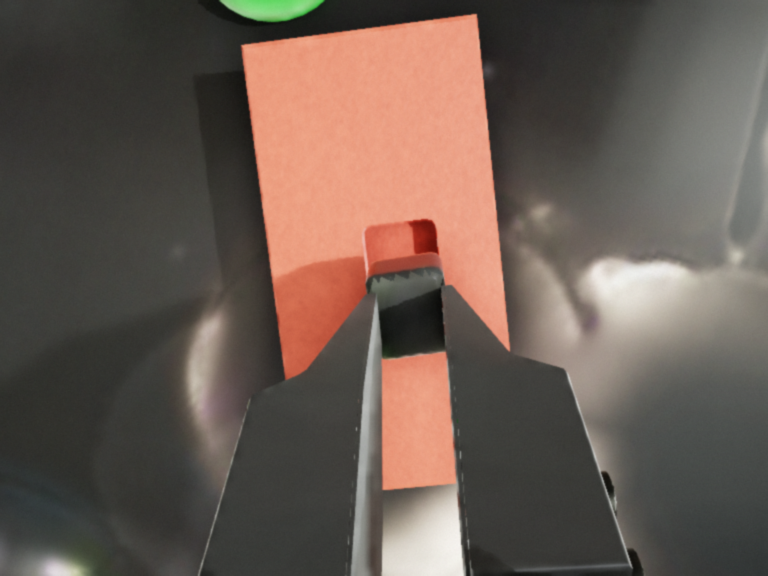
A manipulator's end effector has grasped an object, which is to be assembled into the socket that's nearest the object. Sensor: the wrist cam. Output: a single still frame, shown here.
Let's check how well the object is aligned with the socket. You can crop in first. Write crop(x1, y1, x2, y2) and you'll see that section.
crop(300, 210, 510, 420)
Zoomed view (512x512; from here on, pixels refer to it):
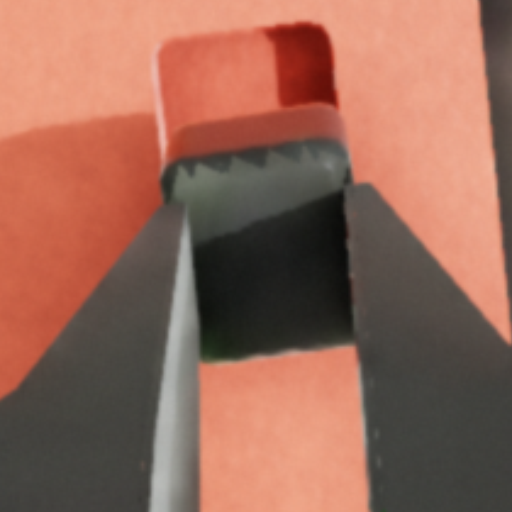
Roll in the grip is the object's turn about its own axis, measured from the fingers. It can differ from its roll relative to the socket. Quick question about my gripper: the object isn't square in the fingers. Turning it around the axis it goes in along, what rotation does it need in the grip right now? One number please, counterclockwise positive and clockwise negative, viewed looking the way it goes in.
-4°
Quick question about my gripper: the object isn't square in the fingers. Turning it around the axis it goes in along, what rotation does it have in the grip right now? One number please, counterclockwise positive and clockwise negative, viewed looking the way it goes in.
4°
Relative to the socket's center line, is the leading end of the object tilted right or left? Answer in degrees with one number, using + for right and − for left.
-1
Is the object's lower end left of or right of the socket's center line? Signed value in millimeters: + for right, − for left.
1.6
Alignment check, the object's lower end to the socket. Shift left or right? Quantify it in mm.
Left, 1.6 mm
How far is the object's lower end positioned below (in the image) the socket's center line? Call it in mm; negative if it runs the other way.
3.6
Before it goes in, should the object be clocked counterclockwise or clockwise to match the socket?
clockwise
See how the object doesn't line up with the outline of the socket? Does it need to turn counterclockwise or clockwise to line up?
clockwise
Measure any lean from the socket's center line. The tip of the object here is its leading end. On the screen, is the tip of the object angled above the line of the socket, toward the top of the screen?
Yes
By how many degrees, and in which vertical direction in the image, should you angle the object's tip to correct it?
12° down
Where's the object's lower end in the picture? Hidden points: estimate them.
(268, 205)
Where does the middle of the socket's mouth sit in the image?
(250, 133)
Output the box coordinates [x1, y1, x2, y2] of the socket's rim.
[147, 19, 352, 245]
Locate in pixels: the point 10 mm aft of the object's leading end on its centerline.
(268, 256)
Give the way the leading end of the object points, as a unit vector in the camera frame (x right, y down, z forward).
[0.04, -0.31, 0.95]
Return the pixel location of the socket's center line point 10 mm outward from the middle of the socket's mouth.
(247, 144)
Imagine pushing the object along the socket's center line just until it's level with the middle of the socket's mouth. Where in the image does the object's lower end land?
(270, 180)
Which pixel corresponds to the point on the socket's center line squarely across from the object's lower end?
(245, 152)
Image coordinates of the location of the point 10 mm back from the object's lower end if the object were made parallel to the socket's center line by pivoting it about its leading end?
(266, 224)
